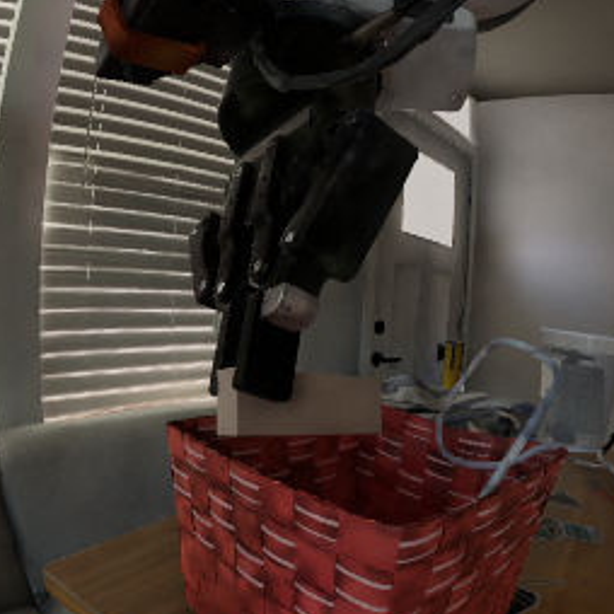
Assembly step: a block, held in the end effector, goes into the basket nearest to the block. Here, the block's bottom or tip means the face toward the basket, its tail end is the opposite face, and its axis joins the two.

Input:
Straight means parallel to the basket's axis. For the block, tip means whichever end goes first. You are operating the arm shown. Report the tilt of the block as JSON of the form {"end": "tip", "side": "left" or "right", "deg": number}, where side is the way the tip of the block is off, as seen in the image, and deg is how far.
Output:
{"end": "tip", "side": "right", "deg": 5}

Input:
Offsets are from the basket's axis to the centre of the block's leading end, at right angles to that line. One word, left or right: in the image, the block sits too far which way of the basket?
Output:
left

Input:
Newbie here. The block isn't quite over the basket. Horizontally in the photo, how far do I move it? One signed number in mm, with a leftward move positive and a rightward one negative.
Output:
-27.1 mm

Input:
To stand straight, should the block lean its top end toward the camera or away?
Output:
toward
